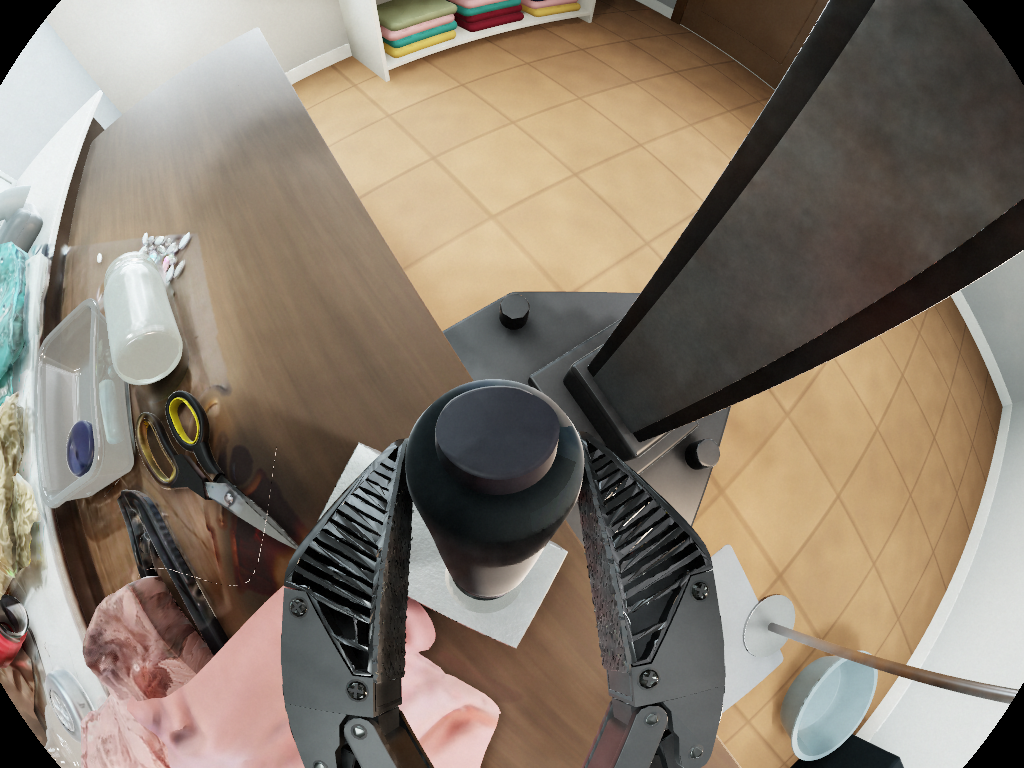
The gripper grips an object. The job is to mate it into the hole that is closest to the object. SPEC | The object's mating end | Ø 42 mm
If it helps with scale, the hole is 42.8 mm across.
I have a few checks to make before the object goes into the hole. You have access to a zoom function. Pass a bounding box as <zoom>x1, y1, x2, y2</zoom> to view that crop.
<zoom>230, 268, 730, 768</zoom>
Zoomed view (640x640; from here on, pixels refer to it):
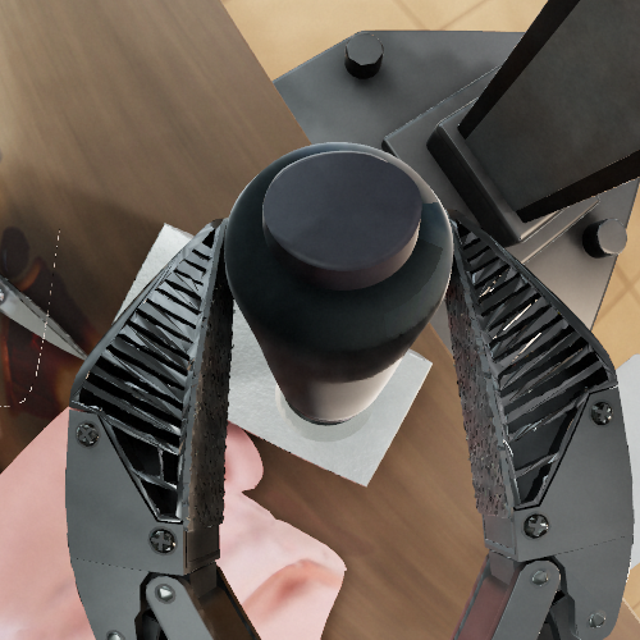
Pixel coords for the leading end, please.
[329, 379]
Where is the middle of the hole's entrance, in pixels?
[325, 395]
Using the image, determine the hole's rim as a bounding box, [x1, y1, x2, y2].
[275, 347, 375, 442]
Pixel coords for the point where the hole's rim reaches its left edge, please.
[275, 394]
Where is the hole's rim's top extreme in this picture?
[325, 347]
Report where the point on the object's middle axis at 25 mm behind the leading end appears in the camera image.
[330, 363]
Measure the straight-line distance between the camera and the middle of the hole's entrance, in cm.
23.1 cm
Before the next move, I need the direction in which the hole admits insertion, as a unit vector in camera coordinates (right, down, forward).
[-0.05, 0.27, 0.96]
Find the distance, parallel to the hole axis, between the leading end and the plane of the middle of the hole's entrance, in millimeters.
Unclear from nearly end-on: probably 0 to 16 mm. A look from the side would settle it.
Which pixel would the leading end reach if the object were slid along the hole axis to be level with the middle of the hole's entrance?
[329, 375]
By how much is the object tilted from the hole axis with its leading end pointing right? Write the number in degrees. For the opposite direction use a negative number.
-1
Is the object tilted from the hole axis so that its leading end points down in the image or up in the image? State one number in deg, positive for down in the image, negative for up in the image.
+24
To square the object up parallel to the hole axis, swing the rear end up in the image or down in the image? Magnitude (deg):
24° down
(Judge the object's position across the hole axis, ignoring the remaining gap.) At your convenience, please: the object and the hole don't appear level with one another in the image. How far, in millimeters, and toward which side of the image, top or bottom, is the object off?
Toward the top, 8.9 mm
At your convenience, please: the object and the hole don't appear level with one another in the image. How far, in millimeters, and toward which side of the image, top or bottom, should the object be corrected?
Toward the bottom, 8.9 mm
